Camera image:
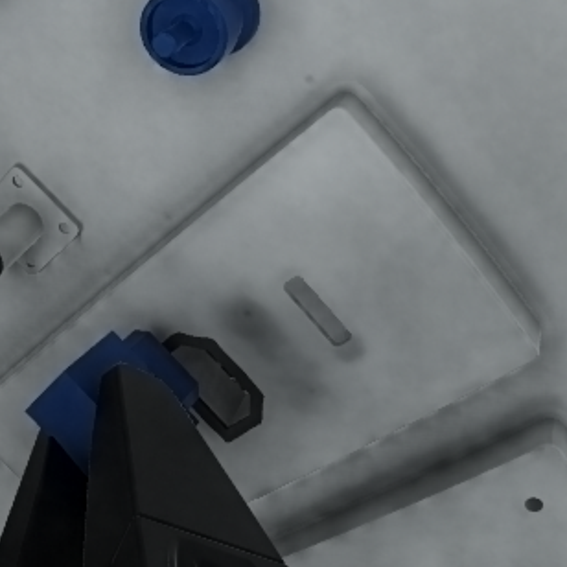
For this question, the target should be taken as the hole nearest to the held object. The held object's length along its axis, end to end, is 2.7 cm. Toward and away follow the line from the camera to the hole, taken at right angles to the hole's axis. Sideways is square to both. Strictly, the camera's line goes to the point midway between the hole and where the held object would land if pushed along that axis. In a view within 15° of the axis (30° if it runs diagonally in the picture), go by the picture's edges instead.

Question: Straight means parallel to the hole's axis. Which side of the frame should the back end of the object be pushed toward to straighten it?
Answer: Right
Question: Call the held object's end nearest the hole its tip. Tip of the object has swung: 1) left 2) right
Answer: 2
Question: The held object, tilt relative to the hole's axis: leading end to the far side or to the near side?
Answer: Far side
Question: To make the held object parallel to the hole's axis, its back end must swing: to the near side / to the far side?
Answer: Far side
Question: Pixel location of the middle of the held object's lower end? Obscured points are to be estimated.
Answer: (160, 369)
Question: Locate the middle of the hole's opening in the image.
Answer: (211, 384)
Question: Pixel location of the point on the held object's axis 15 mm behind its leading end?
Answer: (123, 406)
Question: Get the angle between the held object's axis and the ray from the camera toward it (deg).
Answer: 36
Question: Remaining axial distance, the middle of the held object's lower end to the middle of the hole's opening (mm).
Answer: 5 mm
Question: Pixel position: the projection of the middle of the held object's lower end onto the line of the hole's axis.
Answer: (202, 399)
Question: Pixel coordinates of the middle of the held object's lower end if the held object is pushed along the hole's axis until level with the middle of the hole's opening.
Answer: (170, 355)
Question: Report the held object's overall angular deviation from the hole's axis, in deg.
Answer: 10
